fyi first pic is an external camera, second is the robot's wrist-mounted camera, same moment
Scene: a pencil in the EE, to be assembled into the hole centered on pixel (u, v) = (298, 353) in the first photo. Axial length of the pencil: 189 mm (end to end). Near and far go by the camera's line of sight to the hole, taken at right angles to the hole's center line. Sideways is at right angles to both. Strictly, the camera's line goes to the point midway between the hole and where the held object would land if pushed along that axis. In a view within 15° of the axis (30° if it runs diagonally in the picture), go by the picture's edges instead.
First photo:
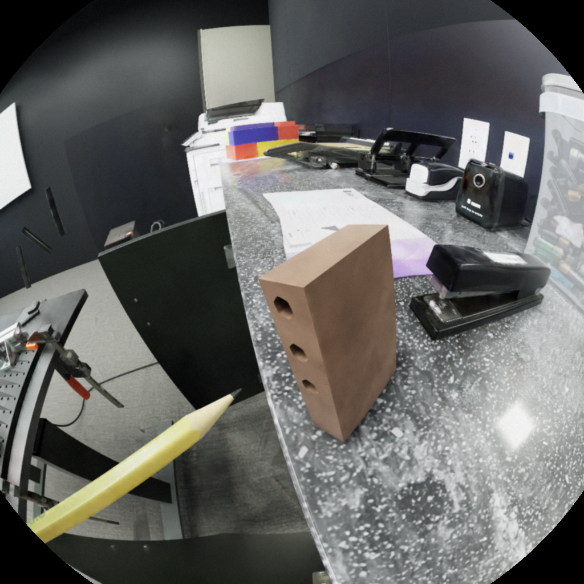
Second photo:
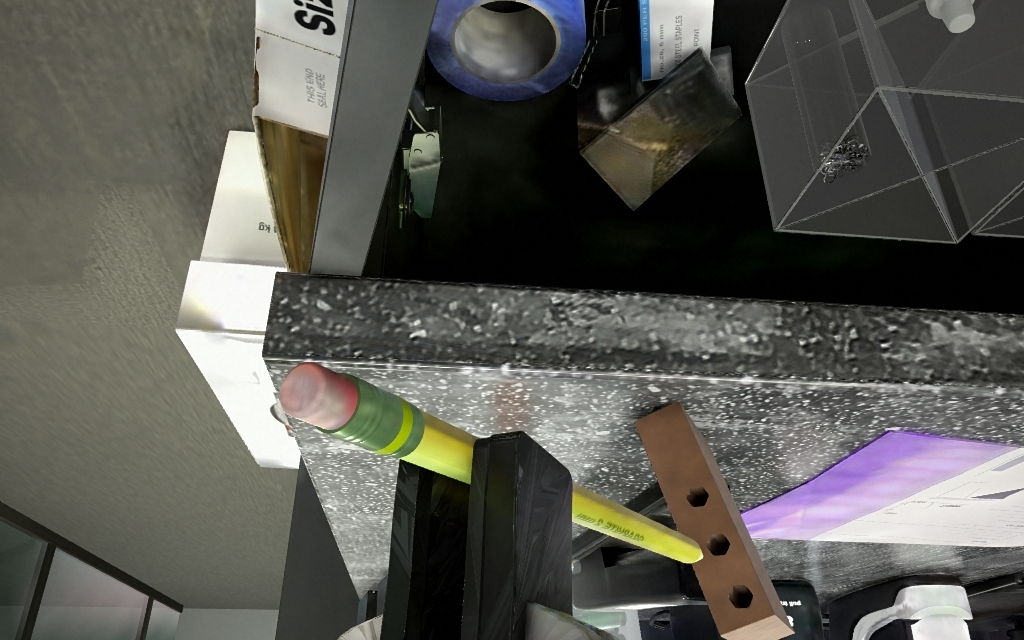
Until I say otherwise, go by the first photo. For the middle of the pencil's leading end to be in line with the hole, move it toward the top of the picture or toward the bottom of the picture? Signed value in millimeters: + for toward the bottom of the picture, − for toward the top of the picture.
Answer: +3.1
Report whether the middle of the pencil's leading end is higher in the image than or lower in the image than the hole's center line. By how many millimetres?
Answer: Higher, 3.1 mm
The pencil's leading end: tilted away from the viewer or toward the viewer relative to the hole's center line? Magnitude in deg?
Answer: Away, 5°
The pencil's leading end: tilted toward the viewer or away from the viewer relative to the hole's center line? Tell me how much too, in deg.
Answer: Away, 5°
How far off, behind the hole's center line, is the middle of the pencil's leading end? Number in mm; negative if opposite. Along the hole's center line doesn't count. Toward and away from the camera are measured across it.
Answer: -8.0
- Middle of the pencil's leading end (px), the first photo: (241, 388)
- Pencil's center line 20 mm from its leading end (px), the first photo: (183, 434)
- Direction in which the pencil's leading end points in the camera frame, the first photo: [0.64, -0.44, 0.62]
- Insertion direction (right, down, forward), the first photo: [0.67, -0.49, 0.56]
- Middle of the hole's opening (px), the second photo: (718, 544)
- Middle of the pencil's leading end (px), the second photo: (703, 557)
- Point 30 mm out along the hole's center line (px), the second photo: (698, 525)
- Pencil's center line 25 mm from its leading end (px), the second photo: (681, 548)
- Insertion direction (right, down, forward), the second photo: [0.42, 0.44, 0.80]
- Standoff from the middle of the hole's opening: 23.8 mm
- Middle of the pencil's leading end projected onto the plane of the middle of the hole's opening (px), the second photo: (718, 570)
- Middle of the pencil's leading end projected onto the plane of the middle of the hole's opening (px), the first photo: (300, 338)
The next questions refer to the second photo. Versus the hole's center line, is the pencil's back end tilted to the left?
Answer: Yes
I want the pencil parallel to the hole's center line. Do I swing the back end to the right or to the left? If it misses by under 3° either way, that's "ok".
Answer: ok
